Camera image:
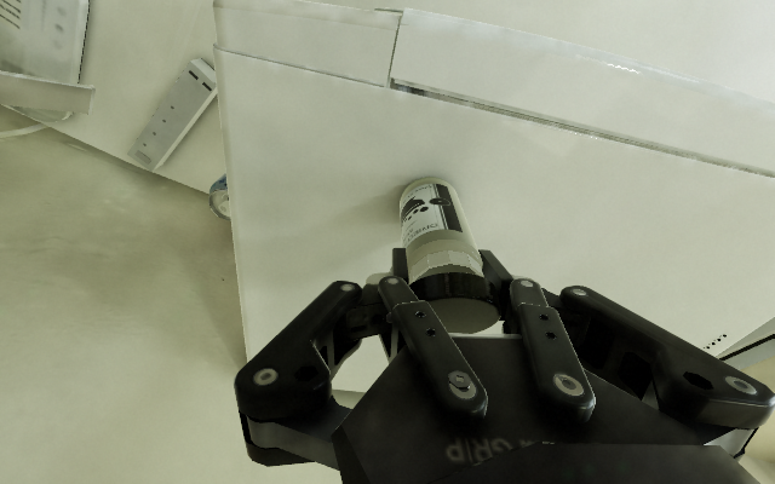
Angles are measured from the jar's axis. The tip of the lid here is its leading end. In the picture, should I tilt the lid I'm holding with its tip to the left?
Yes
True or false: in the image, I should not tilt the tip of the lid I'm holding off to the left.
False
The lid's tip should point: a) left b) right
a
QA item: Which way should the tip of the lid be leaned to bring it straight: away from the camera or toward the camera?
The tip should be leaned 14° away from the camera.
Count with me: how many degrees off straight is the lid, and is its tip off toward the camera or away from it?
14 degrees, toward the camera.
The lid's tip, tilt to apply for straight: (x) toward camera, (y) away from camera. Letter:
y
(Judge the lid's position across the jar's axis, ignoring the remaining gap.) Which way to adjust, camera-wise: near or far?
Far.
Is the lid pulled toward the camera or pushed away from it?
pulled
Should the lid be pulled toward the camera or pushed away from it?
pushed
